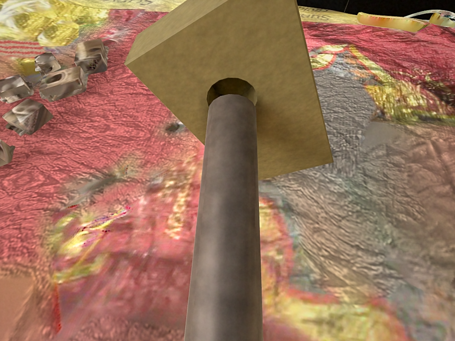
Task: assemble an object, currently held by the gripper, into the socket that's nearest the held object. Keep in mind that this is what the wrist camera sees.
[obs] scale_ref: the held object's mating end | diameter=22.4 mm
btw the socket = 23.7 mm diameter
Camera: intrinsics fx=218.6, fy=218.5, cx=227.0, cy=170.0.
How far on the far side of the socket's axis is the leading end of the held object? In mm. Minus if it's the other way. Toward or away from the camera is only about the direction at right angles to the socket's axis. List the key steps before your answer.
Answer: Leading end at (232, 112), socket at (231, 100)
Gap along the axis ≈ 5.2 mm
Pushed straight in, it lands at (232, 105)
Its miss has a component of 5.2 px away from the camera
Scale that way ≈ 1.68 px/mm
Offset = 5.2 / 1.68 = 3.1 mm
So: +3.1
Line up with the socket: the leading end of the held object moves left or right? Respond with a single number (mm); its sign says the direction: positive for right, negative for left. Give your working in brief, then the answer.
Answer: Leading end at (232, 112), socket at (231, 100)
Gap along the axis ≈ 5.2 mm
Pushed straight in, it lands at (232, 105)
Its miss has a component of 0.5 px right
Scale that way ≈ 2.11 px/mm
Offset = 0.5 / 2.11 = 0.2 mm
So: -0.2
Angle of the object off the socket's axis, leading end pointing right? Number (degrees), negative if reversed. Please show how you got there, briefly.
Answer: Leading end at (232, 112)
50 mm back along its center line: (228, 217)
If it were straight, that would be at (231, 214)
The difference has a component of 3.4 px left
At about 2.84 px/mm, that's 3.4 / 2.84 = 1.2 mm
Its rear end leans asin(1.2 / 50) = 1° that way, so its leading end points right
So: +1
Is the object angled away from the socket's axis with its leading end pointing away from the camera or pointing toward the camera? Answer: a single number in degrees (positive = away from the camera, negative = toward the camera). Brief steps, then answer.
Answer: Leading end at (232, 112)
50 mm back along its center line: (228, 217)
If it were straight, that would be at (231, 214)
The difference has a component of 3.6 px away from the camera
At about 1.02 px/mm, that's 3.6 / 1.02 = 3.5 mm
Its rear end leans asin(3.5 / 50) = 4° that way, so its leading end points toward the camera
So: -4
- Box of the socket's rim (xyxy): [206, 77, 257, 118]
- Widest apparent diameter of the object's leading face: 47 px
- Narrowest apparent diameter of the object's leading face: 34 px
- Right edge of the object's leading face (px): (256, 113)
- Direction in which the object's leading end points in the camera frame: [0.04, -0.88, 0.48]
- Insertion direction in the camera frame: [0.02, -0.84, 0.54]
